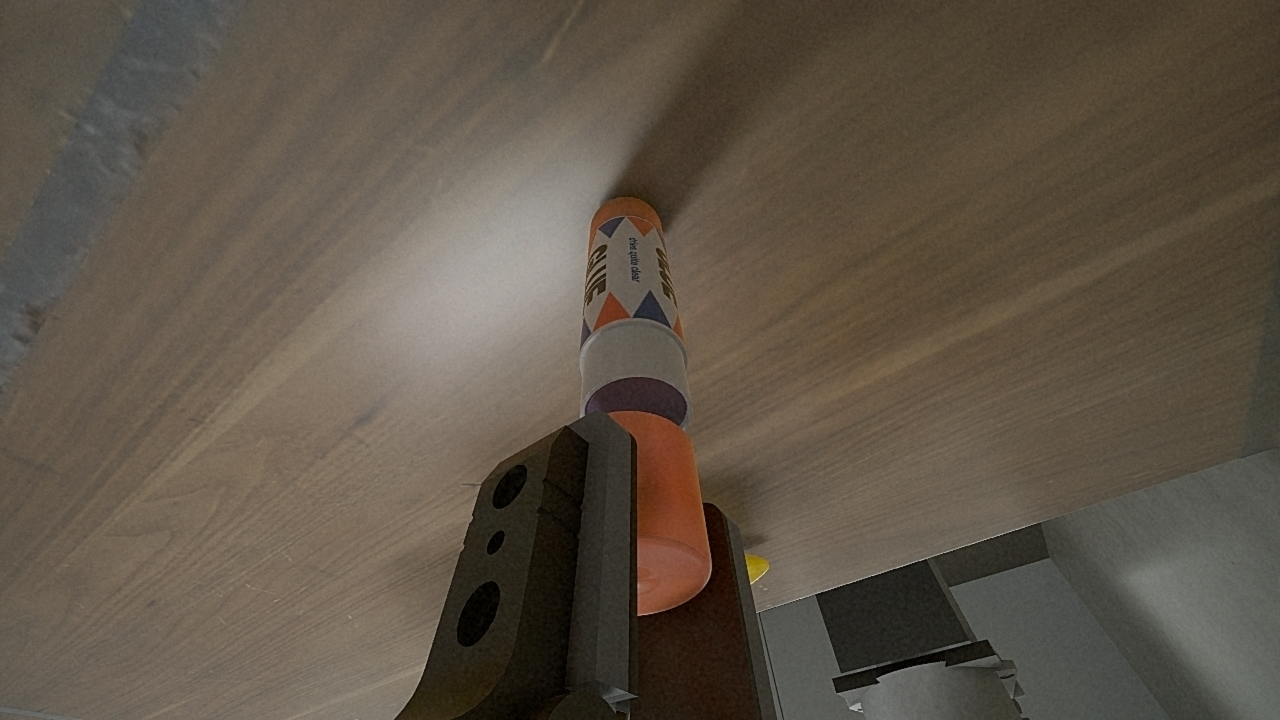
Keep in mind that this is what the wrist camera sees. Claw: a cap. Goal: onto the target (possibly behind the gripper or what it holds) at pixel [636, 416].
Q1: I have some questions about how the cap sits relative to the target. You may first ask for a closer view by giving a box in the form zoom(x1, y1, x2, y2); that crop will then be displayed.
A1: zoom(520, 250, 800, 530)
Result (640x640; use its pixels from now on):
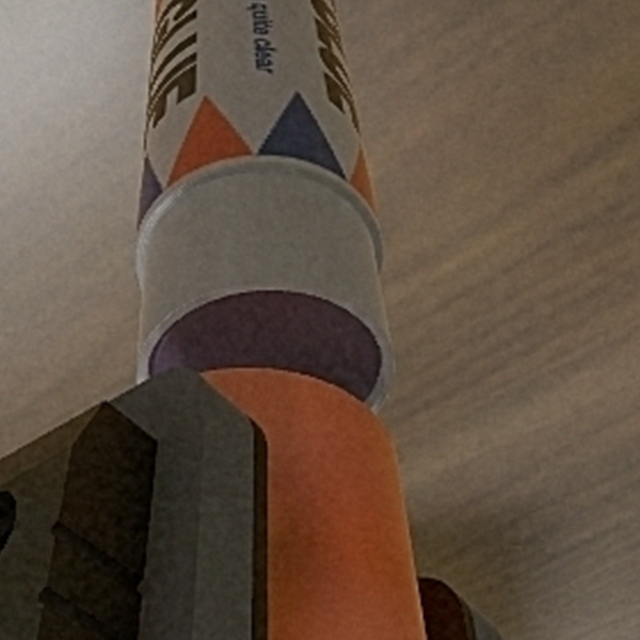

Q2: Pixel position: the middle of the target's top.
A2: (266, 380)

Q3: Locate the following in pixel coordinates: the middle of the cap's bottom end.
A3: (242, 478)

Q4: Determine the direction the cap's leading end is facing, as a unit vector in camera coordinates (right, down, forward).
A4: [-0.05, -0.61, 0.79]

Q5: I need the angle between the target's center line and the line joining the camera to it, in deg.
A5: 47°

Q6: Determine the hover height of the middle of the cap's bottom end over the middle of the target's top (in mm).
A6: 11.4 mm

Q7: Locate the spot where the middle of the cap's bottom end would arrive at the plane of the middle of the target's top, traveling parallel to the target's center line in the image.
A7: (240, 382)

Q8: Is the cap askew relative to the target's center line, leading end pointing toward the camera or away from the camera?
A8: Away

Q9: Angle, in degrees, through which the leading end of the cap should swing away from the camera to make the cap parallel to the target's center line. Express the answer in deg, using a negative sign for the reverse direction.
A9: -2

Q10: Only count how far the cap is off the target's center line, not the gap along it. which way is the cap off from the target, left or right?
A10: left

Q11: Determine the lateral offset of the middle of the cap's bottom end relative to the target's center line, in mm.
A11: 2.5 mm
